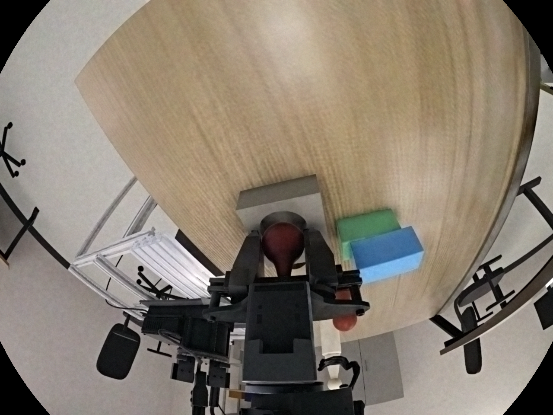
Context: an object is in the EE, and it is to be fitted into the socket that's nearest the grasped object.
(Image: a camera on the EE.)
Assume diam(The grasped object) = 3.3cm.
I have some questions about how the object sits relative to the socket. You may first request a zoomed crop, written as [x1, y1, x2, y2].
[230, 180, 330, 280]
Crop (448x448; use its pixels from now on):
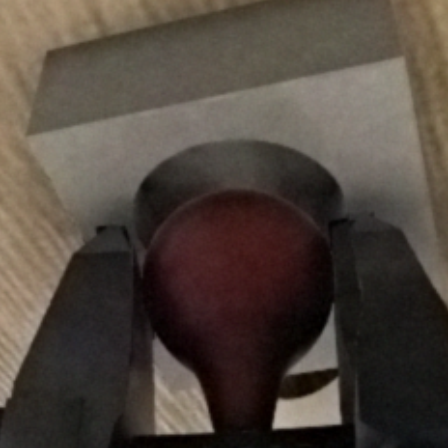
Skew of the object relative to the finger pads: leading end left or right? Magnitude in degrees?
0 degrees
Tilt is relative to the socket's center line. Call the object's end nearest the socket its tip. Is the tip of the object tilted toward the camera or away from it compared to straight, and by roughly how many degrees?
Away from the camera, 3°
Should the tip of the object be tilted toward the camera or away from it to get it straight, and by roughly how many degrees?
Toward the camera, 3°
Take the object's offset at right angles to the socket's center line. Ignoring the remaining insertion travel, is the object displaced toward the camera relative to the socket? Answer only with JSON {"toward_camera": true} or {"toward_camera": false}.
{"toward_camera": false}
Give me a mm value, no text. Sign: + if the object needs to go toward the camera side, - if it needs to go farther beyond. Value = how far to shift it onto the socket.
1.8
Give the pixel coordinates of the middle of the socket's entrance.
(239, 219)
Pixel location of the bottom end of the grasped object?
(237, 246)
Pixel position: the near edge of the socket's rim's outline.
(239, 139)
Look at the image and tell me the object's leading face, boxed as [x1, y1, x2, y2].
[155, 184, 320, 300]
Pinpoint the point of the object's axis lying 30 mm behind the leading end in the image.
(241, 382)
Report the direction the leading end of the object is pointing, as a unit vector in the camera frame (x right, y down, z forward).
[0.00, -0.61, 0.79]
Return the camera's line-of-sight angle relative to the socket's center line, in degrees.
47 degrees
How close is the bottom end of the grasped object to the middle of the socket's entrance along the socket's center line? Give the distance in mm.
4.9 mm
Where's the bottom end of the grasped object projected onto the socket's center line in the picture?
(239, 239)
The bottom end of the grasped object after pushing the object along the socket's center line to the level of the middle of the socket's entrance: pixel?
(237, 225)
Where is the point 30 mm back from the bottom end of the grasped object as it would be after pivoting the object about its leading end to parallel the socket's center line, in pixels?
(237, 388)
